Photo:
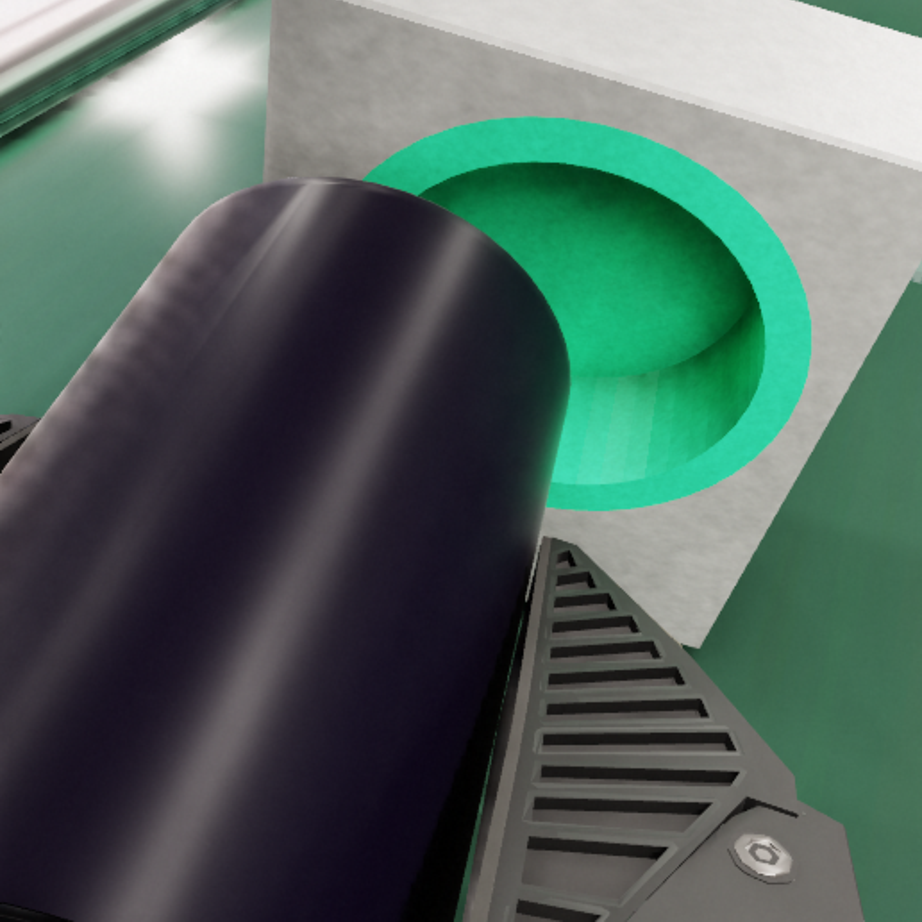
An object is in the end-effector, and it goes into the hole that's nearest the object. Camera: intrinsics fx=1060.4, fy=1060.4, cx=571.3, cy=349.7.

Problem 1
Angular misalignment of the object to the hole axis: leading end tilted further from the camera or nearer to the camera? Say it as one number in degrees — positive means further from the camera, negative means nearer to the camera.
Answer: -0.6
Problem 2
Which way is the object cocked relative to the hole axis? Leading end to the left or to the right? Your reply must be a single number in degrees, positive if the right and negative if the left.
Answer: -0.4
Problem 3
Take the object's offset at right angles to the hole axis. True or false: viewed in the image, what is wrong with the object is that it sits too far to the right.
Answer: False
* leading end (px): (367, 353)
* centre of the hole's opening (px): (557, 342)
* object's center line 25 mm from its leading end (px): (310, 478)
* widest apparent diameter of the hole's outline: 413 px
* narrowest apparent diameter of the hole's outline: 314 px
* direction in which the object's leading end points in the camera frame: [0.15, -0.65, 0.75]
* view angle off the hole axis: 40.6°
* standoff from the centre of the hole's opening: 12.7 mm
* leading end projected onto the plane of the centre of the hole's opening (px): (391, 301)
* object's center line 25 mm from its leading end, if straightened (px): (309, 476)
